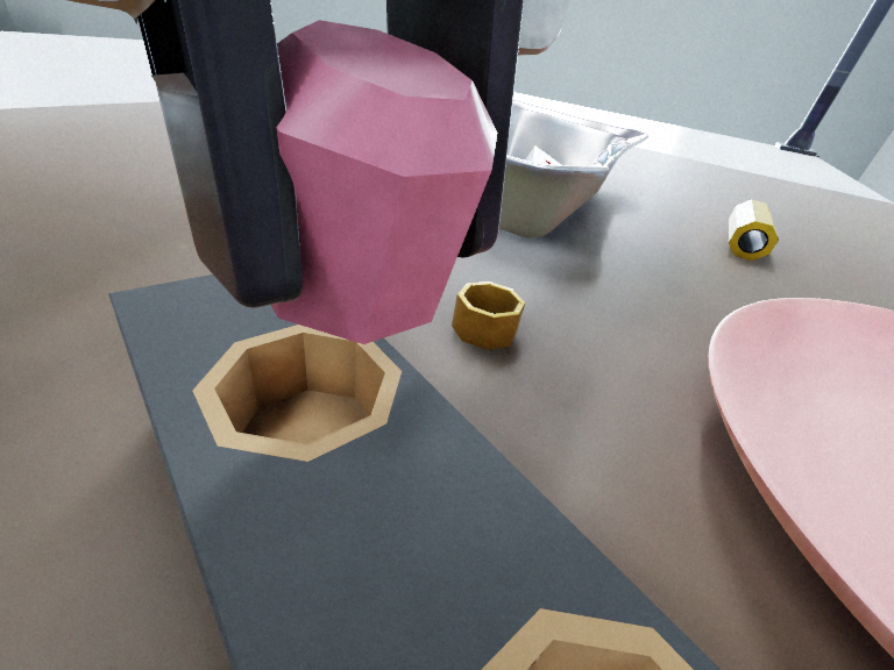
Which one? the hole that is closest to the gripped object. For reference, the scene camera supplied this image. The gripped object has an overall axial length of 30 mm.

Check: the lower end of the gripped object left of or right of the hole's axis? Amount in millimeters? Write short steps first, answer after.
Lower end at (352,271), hole at (304,380)
Gap along the axis ≈ 26.5 mm
Pushed straight in, it lands at (352,392)
Its miss has a component of 46.7 px right
Scale that way ≈ 5.32 px/mm
Offset = 46.7 / 5.32 = 8.8 mm
Answer: 8.8 mm right

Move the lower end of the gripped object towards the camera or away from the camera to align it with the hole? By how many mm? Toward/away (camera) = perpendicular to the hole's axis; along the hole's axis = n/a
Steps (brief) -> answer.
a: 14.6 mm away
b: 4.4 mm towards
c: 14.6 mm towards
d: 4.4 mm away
Lower end at (352,271), hole at (304,380)
Gap along the axis ≈ 26.5 mm
Pushed straight in, it lands at (352,392)
Its miss has a component of 15.7 px towards the camera
Scale that way ≈ 3.53 px/mm
Offset = 15.7 / 3.53 = 4.4 mm
Answer: d

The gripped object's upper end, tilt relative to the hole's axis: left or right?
Right

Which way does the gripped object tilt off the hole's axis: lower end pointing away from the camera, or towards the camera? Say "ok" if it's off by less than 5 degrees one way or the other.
Away
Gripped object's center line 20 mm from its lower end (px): (373,148)
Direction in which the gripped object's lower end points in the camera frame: [-0.29, 0.65, 0.70]
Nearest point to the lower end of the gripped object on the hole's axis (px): (294,257)
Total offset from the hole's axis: 9.8 mm
